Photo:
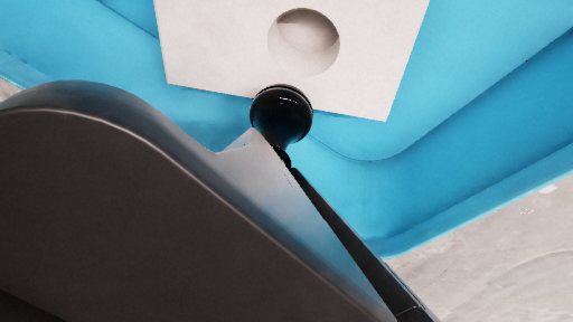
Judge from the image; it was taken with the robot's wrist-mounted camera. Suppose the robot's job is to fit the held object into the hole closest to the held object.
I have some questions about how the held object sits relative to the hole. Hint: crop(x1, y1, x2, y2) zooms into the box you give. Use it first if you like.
crop(170, 0, 400, 230)
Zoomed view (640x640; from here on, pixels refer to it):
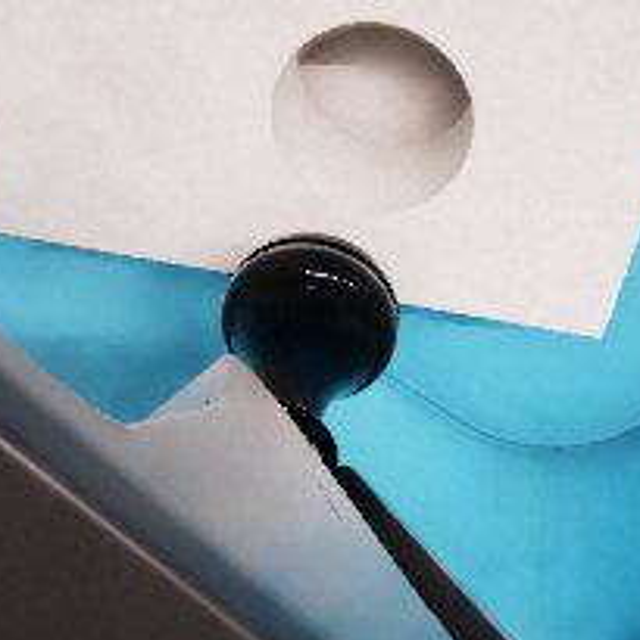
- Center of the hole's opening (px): (371, 124)
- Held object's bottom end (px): (315, 302)
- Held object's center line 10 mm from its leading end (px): (299, 356)
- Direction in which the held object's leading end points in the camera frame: [0.16, -0.67, 0.72]
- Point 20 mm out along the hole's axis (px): (344, 216)
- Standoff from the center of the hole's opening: 17 mm
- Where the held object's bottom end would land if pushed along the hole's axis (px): (339, 221)
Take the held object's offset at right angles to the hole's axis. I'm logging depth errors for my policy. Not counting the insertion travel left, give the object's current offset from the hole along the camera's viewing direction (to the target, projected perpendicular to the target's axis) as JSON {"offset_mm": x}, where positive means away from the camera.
{"offset_mm": 14}
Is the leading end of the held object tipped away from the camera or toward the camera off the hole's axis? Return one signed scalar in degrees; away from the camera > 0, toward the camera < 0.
2
